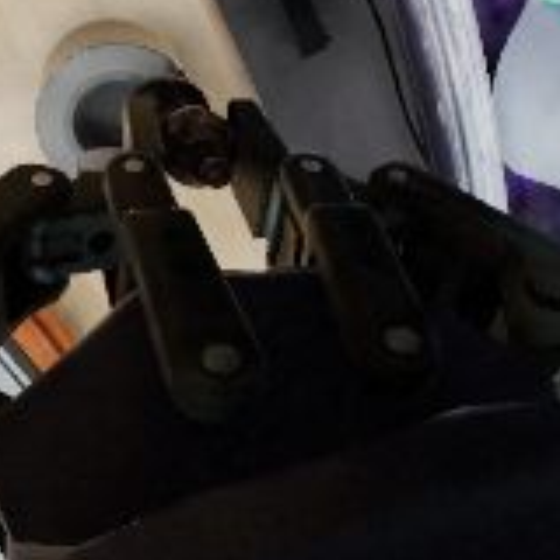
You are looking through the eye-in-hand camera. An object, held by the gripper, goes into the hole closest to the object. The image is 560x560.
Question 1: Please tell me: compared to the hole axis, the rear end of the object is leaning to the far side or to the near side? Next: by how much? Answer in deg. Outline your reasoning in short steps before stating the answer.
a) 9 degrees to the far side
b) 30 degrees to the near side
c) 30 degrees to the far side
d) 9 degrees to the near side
If it were straight, the object would be seen about 24° from end-on
It's seen about 15° from end-on
Its rear end leans 24 - 15 = 9° to the near side, so its leading end points to the far side
Answer: d
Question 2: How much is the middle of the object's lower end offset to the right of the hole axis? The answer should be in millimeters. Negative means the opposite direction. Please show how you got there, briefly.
Leading end at (164, 117), hole at (117, 123)
Gap along the axis ≈ 6.2 mm
Pushed straight in, it lands at (161, 110)
Its miss has a component of 45.8 px right
Scale that way ≈ 3.0 px/mm
Offset = 45.8 / 3.0 = 15.3 mm
Answer: 15.3
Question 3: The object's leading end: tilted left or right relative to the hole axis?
left
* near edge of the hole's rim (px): (105, 81)
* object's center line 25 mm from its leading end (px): (179, 133)
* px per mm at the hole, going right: 3.0
